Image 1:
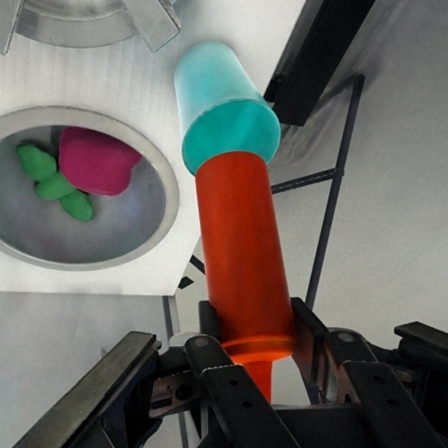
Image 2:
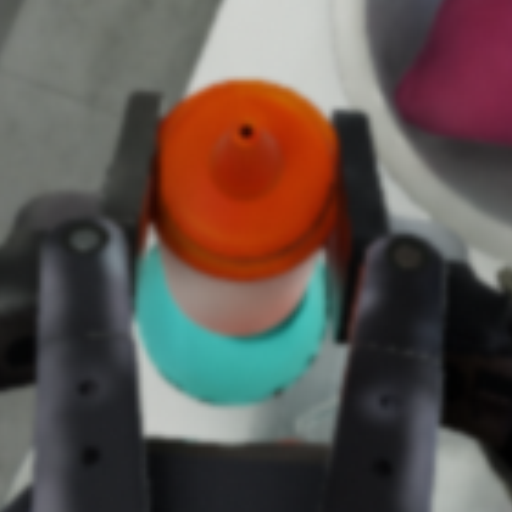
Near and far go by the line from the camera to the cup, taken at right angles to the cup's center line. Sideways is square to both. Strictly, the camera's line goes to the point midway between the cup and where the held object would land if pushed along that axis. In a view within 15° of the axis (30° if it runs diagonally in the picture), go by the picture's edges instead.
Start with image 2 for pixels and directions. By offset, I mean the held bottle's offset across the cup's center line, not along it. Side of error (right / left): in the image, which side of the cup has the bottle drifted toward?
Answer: Right
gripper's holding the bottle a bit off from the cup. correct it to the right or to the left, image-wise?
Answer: to the left
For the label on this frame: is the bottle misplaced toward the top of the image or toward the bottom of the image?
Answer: Top
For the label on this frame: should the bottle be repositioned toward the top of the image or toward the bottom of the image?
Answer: Bottom
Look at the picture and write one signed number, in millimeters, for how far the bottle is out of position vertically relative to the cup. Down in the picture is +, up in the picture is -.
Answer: -10 mm
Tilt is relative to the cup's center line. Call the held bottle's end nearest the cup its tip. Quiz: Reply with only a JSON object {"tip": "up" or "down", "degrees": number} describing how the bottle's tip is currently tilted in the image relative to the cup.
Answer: {"tip": "down", "degrees": 13}
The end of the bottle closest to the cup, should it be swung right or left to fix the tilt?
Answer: It should be swung right.
